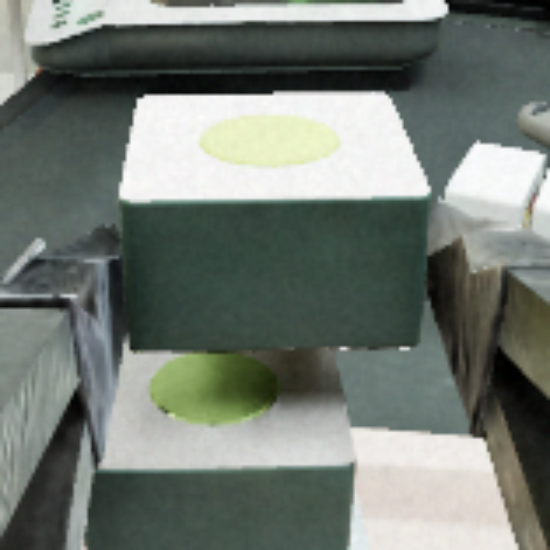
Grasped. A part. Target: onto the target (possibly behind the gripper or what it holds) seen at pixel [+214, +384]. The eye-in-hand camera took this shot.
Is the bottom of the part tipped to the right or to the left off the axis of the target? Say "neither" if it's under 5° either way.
neither
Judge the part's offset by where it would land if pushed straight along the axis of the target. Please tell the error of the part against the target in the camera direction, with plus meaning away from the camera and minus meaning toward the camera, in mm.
+3.5 mm
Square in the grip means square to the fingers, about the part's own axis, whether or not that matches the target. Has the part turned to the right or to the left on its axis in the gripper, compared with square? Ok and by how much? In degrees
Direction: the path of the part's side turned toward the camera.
1° left
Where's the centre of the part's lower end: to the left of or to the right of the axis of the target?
right
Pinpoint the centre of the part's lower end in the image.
[269, 283]
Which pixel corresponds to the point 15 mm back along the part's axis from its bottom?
[269, 183]
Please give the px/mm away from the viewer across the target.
4.0
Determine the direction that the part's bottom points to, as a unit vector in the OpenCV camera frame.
[0.00, 0.90, 0.43]
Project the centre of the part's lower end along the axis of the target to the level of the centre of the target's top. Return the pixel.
[267, 371]
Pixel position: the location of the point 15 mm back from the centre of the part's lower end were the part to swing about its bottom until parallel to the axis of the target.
[270, 183]
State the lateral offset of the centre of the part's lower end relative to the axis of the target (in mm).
8.4
